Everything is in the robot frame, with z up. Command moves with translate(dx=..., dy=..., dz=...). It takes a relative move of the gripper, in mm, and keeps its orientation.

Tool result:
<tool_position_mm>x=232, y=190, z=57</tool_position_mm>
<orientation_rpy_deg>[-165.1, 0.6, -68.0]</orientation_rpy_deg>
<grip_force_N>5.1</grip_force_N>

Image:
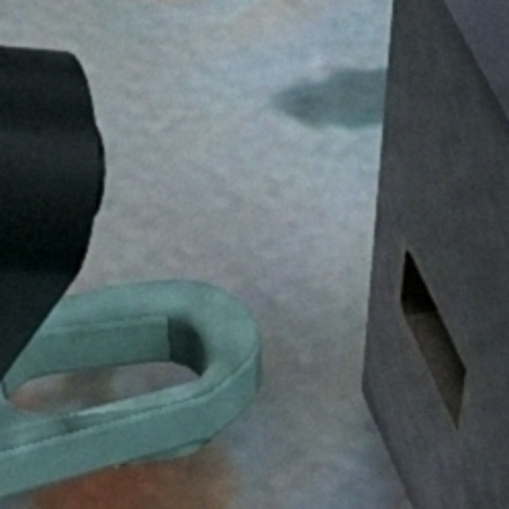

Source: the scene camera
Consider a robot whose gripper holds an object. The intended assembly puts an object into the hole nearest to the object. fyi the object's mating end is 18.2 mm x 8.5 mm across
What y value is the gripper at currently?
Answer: 190
